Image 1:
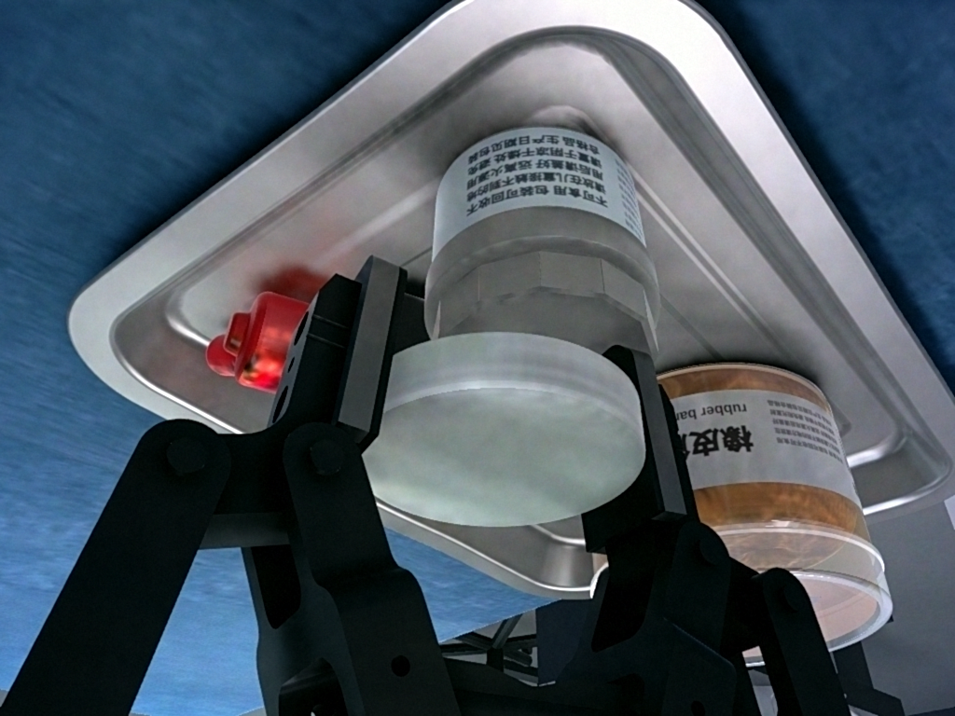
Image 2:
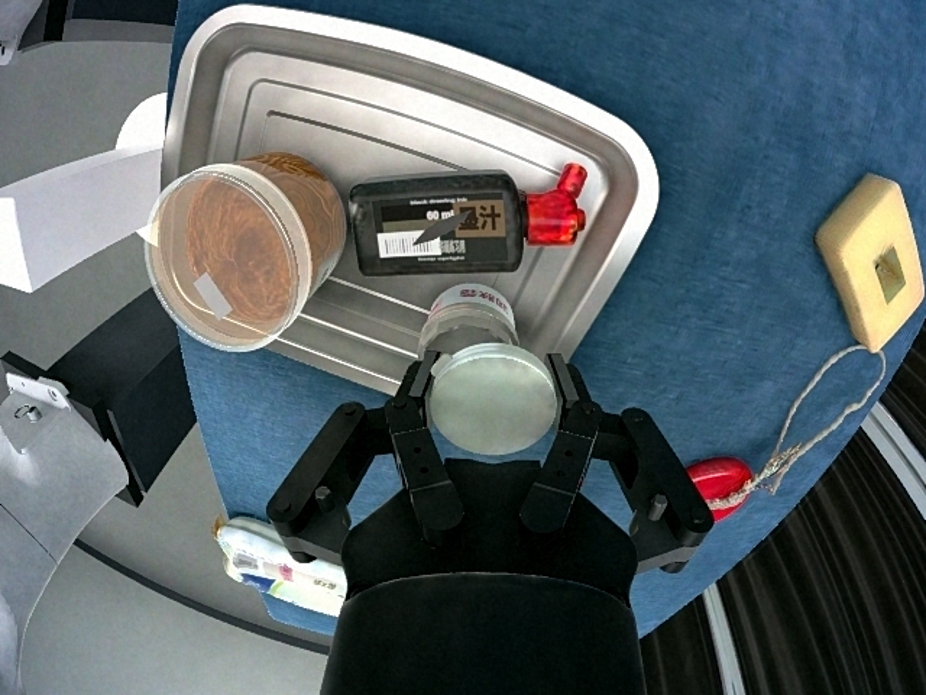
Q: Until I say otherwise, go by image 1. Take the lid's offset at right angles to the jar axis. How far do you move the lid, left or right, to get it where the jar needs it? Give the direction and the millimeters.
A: 10 mm right
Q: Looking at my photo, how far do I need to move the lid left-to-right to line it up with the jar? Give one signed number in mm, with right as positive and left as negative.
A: +10 mm
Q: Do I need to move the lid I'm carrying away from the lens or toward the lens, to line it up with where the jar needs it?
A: I need to move it away from the lens.
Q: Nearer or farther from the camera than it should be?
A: nearer
